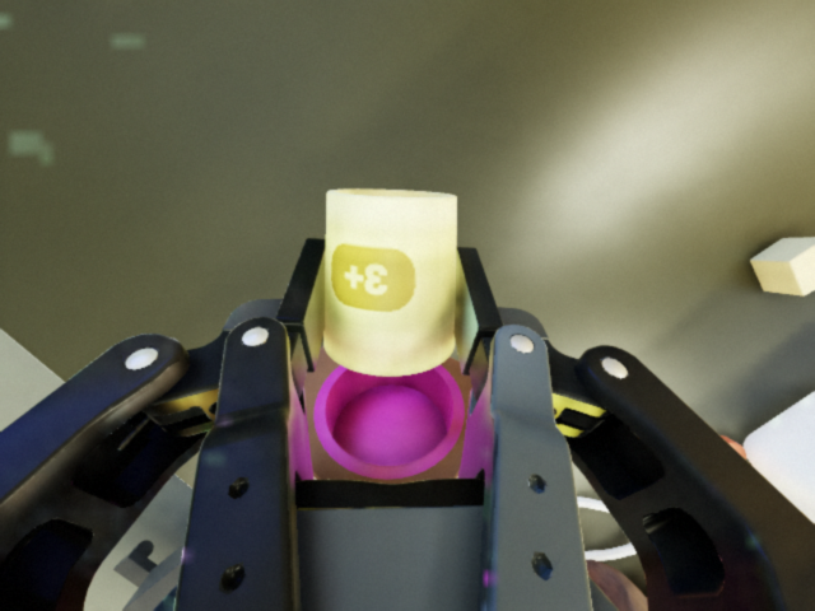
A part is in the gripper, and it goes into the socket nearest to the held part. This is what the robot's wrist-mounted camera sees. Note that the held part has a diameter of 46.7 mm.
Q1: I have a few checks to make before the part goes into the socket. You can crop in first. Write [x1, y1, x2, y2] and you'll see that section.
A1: [200, 140, 610, 550]
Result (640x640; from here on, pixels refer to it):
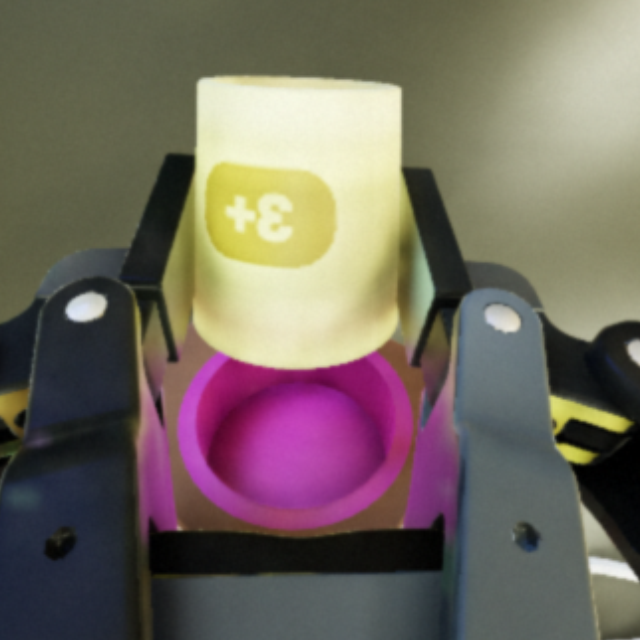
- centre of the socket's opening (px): (297, 407)
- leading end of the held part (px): (296, 306)
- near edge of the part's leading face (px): (297, 369)
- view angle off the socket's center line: 35°
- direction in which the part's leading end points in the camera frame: [-0.04, 0.92, 0.40]
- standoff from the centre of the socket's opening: 27.9 mm
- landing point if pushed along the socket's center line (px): (297, 383)
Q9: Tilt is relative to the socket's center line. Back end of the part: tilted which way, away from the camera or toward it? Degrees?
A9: Away from the camera, 13°
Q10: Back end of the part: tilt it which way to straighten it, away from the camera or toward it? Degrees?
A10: Toward the camera, 13°
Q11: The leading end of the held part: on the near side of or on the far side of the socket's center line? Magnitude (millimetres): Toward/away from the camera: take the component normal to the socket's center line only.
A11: far side, 7.5 mm
